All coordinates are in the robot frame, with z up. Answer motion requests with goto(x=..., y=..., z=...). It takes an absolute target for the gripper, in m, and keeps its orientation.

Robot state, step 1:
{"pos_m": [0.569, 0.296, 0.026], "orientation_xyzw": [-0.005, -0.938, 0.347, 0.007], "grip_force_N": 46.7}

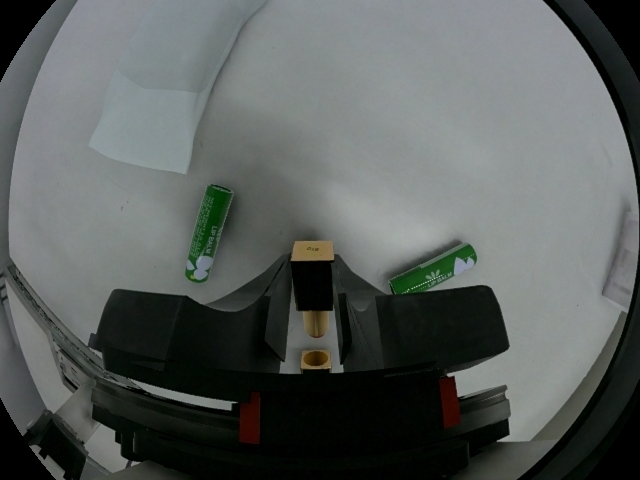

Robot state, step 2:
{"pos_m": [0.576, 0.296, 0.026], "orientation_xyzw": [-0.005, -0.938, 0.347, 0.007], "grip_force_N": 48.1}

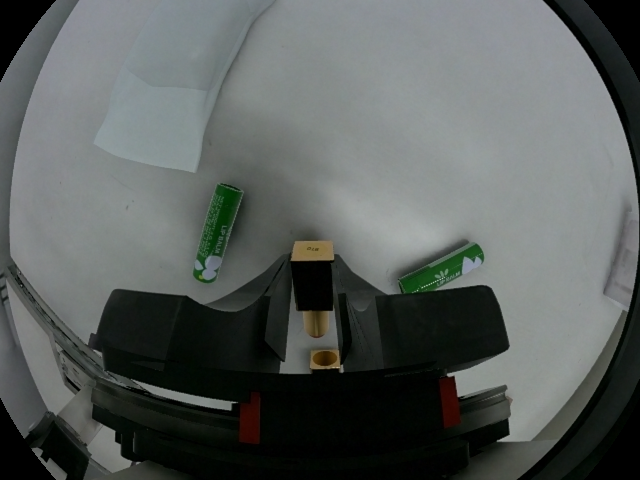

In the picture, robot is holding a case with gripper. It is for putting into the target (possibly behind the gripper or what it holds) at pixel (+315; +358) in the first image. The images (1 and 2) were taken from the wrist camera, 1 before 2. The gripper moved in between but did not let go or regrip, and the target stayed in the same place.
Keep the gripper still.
goto(x=0.576, y=0.296, z=0.026)
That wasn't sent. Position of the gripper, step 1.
[0.569, 0.296, 0.026]
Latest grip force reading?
48.1 N
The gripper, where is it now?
[0.576, 0.296, 0.026]
